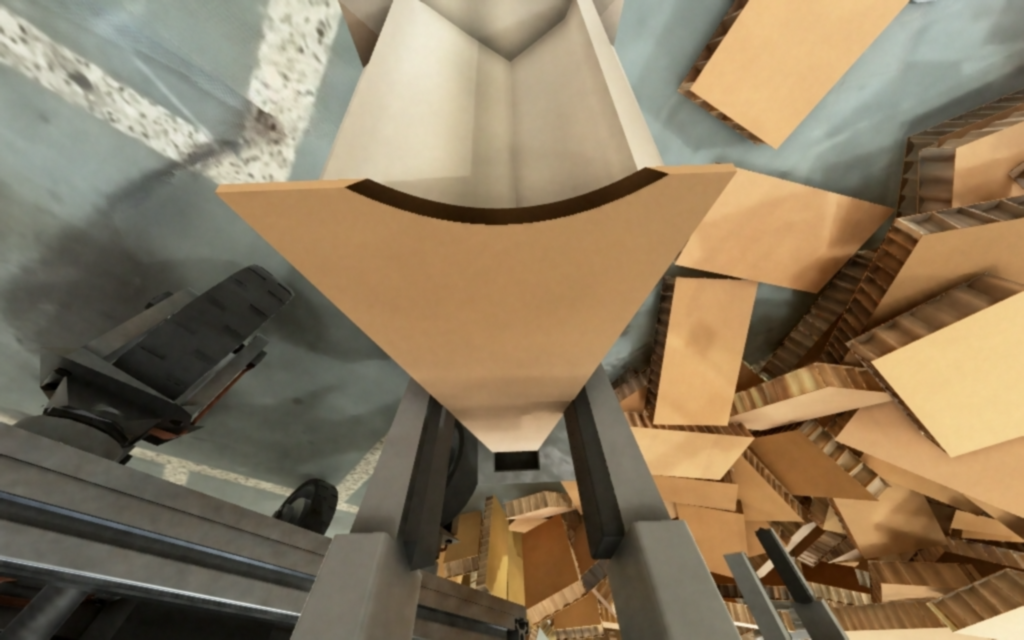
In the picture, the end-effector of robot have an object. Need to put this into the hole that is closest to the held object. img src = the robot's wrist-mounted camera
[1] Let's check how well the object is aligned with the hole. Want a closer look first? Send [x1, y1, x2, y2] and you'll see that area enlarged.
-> [410, 360, 570, 520]
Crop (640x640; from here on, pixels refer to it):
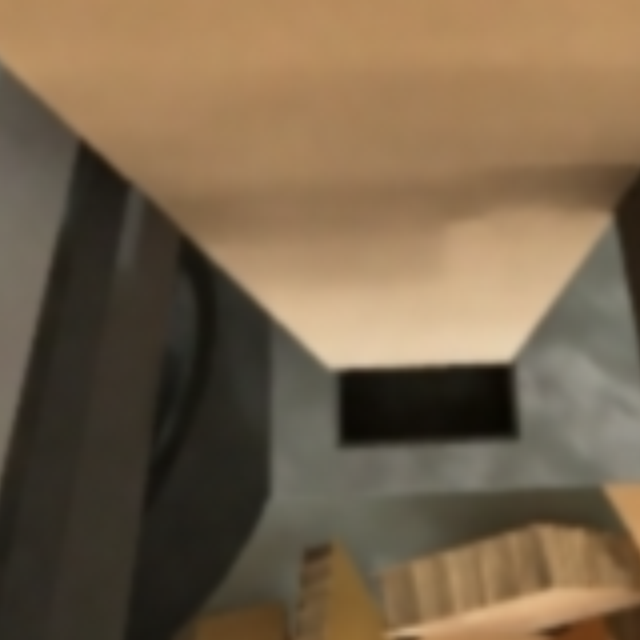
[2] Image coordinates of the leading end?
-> [416, 270]
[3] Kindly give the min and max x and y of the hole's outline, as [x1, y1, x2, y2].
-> [331, 244, 520, 449]
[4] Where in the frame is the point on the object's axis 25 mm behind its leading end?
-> [414, 242]
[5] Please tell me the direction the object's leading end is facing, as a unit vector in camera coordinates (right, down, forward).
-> [0.02, 0.47, 0.88]
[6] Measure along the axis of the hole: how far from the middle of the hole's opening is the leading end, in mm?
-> Unclear when looking along the axis: roughly 0 to 11 mm. A look from the side would settle it.
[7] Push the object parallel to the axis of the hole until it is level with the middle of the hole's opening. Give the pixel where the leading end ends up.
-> [416, 271]
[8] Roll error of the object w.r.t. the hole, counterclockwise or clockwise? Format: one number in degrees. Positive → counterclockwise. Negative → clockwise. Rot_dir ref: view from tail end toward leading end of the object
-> -0.2
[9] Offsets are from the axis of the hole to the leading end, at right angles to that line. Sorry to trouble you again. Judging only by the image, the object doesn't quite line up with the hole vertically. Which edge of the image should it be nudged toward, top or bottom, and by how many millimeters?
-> Bottom, 10 mm
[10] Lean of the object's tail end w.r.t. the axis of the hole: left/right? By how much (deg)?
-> left, 0.6°
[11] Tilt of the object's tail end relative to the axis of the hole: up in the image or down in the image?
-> up
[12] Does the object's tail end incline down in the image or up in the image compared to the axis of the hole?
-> up
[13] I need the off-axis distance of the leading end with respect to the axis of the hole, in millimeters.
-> 10 mm
